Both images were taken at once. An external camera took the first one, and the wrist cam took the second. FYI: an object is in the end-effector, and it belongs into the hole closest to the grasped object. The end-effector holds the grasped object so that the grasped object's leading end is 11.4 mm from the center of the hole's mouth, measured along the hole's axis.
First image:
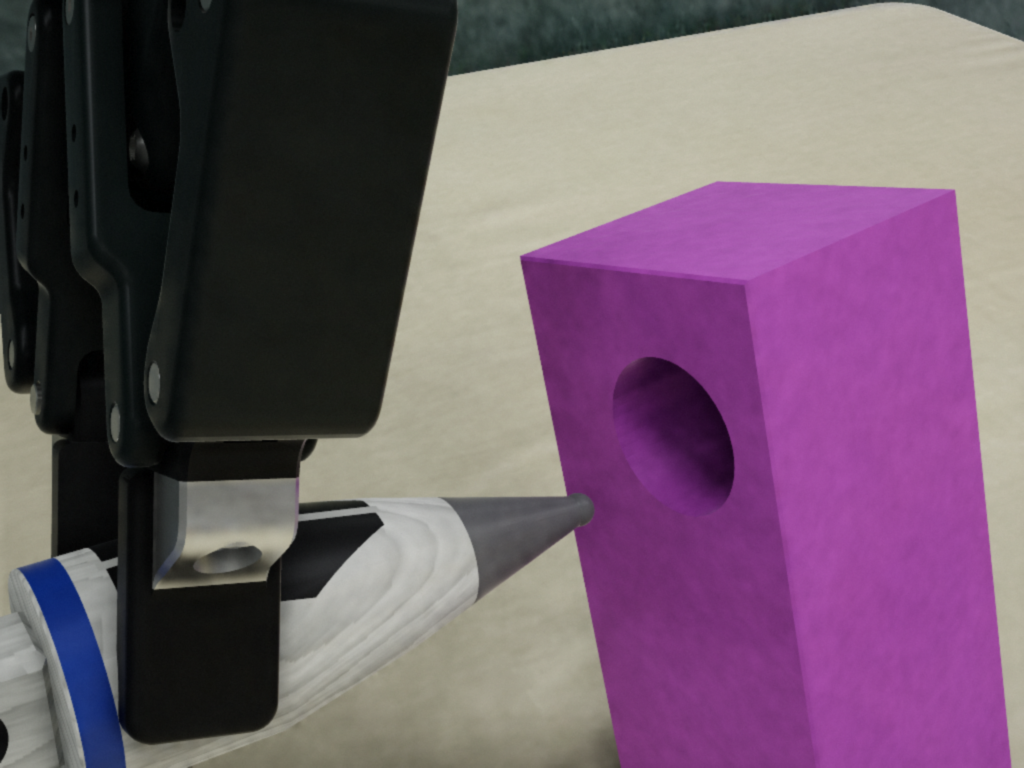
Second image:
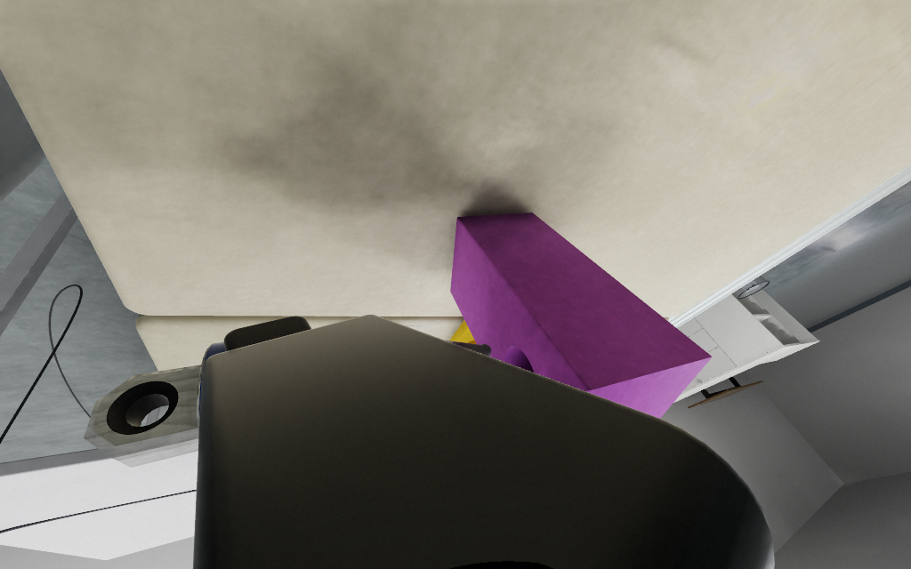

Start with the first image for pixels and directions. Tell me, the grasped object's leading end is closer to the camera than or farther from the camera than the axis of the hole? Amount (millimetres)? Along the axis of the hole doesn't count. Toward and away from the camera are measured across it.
15 mm farther

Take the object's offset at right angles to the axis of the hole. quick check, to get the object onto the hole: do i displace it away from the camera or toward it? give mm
toward the camera, 15 mm

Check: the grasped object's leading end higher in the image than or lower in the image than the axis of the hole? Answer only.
Lower

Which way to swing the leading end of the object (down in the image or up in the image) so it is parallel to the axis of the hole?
Up

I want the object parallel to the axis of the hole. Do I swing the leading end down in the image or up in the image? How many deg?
8° up

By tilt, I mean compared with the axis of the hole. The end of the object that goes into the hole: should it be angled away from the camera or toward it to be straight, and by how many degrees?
Away from the camera, 4°

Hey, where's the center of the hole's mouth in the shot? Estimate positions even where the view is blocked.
[671, 437]

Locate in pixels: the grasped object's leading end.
[591, 505]

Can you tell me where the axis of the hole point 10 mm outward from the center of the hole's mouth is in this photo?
[629, 458]

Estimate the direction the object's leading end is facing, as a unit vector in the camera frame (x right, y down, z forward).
[0.85, -0.24, 0.47]

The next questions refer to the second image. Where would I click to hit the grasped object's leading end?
[490, 349]

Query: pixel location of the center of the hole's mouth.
[519, 379]

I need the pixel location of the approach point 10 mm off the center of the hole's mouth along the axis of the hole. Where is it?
[499, 384]

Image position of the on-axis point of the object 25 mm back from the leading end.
[437, 360]

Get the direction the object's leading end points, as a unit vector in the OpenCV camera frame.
[0.90, -0.07, 0.44]

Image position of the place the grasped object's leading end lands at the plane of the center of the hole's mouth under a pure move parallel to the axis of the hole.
[513, 345]

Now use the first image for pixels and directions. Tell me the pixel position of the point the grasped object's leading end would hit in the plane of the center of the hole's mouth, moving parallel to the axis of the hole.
[637, 481]

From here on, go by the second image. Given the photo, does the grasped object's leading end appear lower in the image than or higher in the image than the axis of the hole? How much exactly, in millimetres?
15 mm higher
